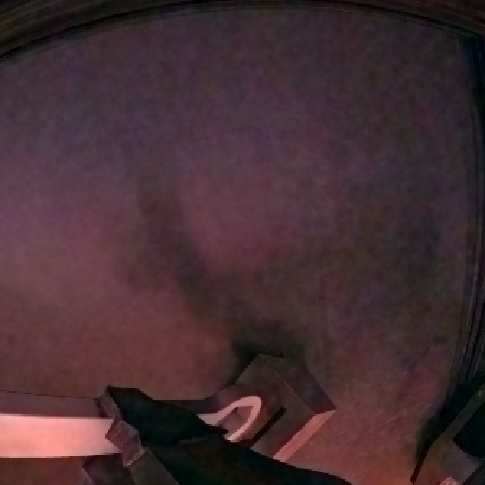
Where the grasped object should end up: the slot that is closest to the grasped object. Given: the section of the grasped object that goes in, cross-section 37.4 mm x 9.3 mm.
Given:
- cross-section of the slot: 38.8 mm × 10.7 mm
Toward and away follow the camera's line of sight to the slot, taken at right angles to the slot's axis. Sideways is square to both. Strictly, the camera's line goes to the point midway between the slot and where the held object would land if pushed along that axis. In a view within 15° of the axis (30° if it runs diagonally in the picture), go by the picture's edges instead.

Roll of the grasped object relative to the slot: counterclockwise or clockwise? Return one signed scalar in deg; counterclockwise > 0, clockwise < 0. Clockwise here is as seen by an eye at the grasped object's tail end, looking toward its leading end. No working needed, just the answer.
4
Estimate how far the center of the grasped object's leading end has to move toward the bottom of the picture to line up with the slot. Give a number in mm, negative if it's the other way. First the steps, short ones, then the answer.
Leading end at (247, 415), slot at (257, 428)
Gap along the axis ≈ 7.3 mm
Pushed straight in, it lands at (254, 414)
Its miss has a component of 13.9 px toward the top of the picture
Scale that way ≈ 1.82 px/mm
Offset = 13.9 / 1.82 = 7.6 mm
Final answer: 7.6
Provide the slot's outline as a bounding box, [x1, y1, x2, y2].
[230, 396, 287, 457]
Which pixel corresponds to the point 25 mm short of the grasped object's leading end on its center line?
(216, 419)
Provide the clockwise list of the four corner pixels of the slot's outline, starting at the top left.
(273, 396), (287, 410), (241, 457), (230, 443)
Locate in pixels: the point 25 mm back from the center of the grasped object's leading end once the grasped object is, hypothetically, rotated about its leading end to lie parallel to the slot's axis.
(218, 418)
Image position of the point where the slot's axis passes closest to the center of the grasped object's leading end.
(250, 429)
